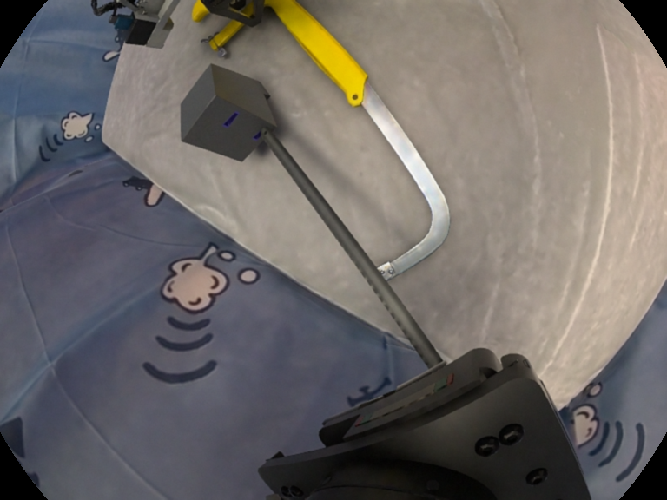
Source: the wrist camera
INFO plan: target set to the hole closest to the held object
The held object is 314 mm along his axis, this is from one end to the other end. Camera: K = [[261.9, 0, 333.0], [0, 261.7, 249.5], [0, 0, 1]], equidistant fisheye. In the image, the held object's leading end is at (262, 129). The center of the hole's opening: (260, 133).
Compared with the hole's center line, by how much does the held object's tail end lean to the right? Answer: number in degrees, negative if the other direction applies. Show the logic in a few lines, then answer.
Leading end at (262, 129)
50 mm back along its center line: (288, 162)
If it were straight, that would be at (277, 169)
The difference has a component of 12.7 px to the right
At about 1.29 px/mm, that's 12.7 / 1.29 = 9.8 mm
Its tail end leans asin(9.8 / 50) = 11° that way, so its leading end points to the left
Answer: +11
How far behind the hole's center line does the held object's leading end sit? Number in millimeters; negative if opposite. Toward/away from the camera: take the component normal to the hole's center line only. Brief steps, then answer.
Leading end at (262, 129), hole at (260, 133)
Gap along the axis ≈ 0.6 mm
Pushed straight in, it lands at (262, 128)
Its miss has a component of 4.2 px toward the viewer
Scale that way ≈ 0.78 px/mm
Offset = 4.2 / 0.78 = 5.4 mm
Answer: -5.4
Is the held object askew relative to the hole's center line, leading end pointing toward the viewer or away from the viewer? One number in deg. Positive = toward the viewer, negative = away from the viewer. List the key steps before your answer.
If it were straight, the held object would be seen about 43° from end-on
It's seen about 41° from end-on
Its tail end leans 43 - 41 = 2° toward the viewer, so its leading end points away from the viewer
Answer: -2
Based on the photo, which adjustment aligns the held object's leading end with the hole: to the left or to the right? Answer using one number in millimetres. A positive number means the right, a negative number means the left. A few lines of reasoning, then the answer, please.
Leading end at (262, 129), hole at (260, 133)
Gap along the axis ≈ 0.6 mm
Pushed straight in, it lands at (262, 128)
Its miss has a component of 3.3 px to the right
Scale that way ≈ 1.12 px/mm
Offset = 3.3 / 1.12 = 2.9 mm
Answer: -2.9
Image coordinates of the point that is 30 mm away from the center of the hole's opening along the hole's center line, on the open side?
(268, 156)
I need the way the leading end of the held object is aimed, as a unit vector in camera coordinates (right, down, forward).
[-0.55, -0.78, 0.31]
